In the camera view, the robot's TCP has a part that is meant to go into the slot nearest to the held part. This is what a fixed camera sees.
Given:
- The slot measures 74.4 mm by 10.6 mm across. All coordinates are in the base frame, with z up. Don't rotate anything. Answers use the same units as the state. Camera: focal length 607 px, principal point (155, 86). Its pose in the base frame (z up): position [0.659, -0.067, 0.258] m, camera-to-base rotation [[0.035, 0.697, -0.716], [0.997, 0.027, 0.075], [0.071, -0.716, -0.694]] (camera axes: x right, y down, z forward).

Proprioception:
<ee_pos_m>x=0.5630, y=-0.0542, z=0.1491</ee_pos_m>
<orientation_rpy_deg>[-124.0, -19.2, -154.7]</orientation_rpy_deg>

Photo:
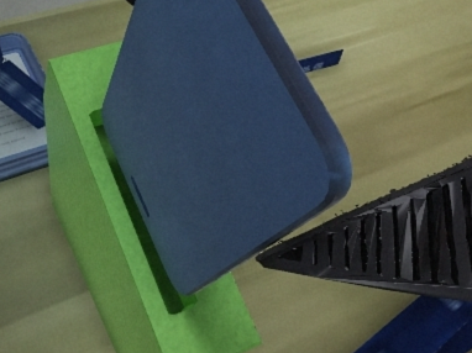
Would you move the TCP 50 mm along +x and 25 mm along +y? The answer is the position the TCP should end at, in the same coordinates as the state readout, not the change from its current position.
x=0.6130, y=-0.0292, z=0.1491
